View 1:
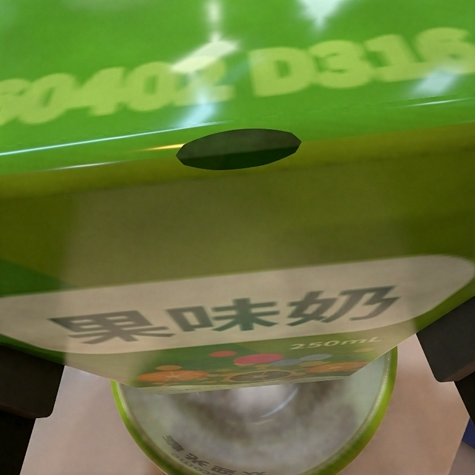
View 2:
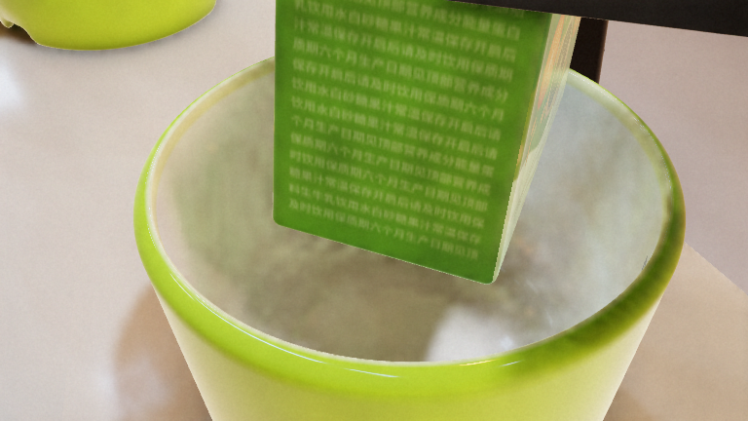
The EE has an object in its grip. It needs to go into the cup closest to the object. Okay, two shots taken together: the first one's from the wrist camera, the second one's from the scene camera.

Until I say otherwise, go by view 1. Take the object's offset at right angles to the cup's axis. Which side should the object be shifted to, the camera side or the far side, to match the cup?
The far side, 5 mm.

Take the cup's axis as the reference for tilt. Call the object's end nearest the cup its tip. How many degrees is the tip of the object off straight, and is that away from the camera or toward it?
5°, away from the camera

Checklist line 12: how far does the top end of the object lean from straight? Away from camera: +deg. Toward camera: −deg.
-5°
